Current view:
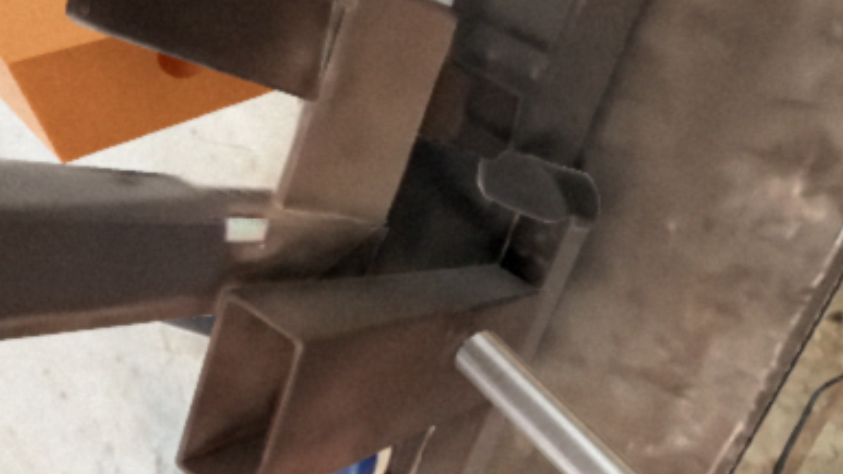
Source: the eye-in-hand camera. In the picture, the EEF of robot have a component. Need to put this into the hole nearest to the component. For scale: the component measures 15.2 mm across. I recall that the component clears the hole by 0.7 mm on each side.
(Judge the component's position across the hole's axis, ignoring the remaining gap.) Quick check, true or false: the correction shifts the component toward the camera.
True
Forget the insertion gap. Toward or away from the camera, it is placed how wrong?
Too far away from the camera
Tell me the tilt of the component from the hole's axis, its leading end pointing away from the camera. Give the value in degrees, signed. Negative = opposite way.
+11
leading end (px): (473, 348)
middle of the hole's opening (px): (184, 55)
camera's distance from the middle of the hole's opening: 28.9 cm
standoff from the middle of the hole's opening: 140.1 mm
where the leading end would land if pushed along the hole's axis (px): (190, 71)
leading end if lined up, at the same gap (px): (475, 338)
